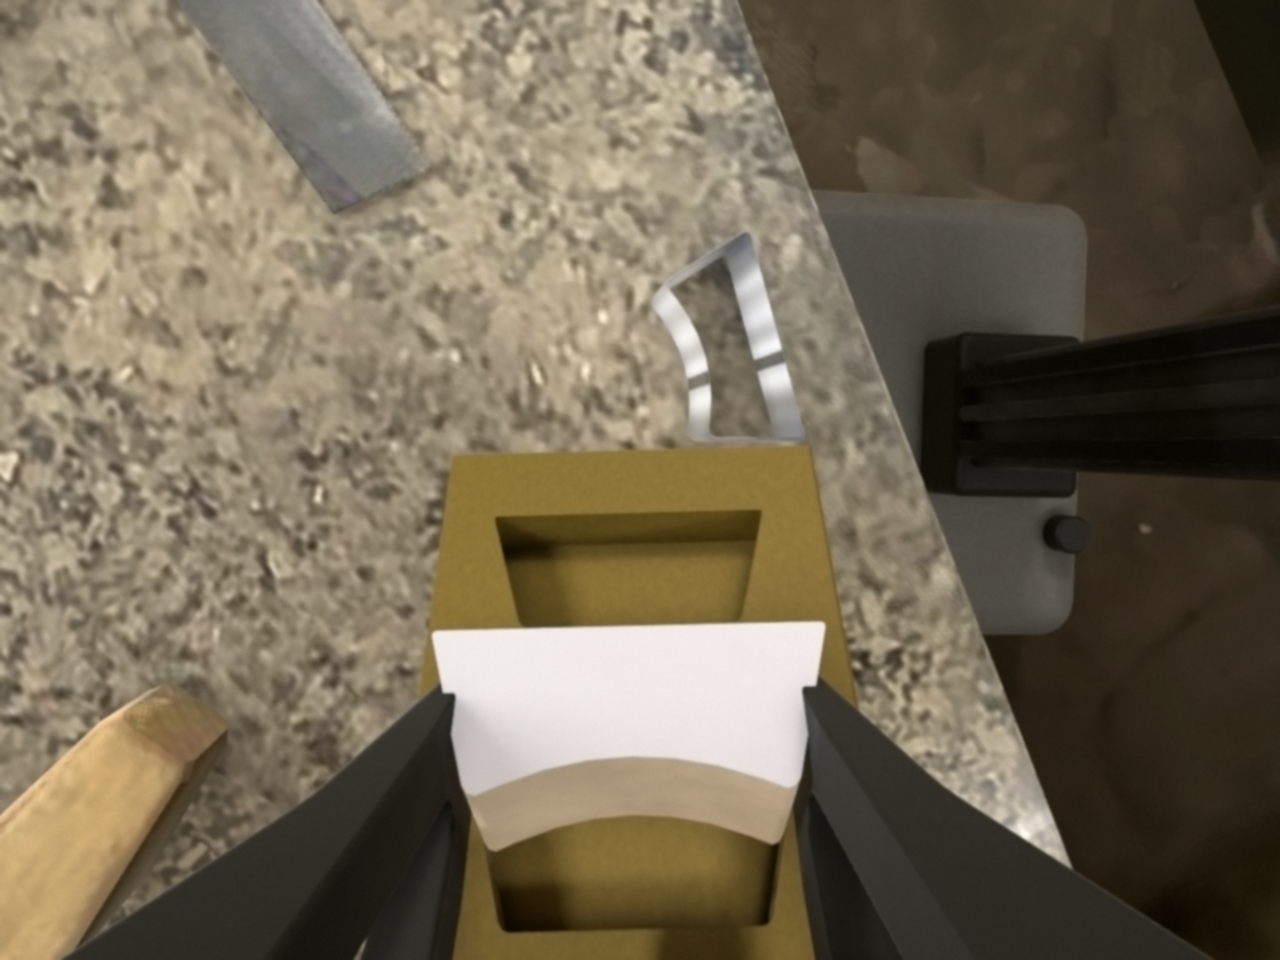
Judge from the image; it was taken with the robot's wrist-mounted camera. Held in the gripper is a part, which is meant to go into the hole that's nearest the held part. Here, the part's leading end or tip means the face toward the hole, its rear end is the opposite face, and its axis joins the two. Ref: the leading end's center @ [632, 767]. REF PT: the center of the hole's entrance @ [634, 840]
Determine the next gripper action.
It's lined up and straight, so guide it straight in.

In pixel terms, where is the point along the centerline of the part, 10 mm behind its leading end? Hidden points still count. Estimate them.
[631, 733]

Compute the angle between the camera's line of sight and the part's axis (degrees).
23.0

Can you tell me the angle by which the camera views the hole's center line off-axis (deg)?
16.9

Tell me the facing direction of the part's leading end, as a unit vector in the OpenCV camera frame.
[0.01, 0.65, 0.76]

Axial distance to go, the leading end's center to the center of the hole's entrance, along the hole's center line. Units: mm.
28 mm

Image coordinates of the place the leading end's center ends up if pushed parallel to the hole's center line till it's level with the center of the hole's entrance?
[636, 835]

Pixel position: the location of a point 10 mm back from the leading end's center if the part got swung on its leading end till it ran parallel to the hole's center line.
[630, 736]

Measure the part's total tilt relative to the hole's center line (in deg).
2.0
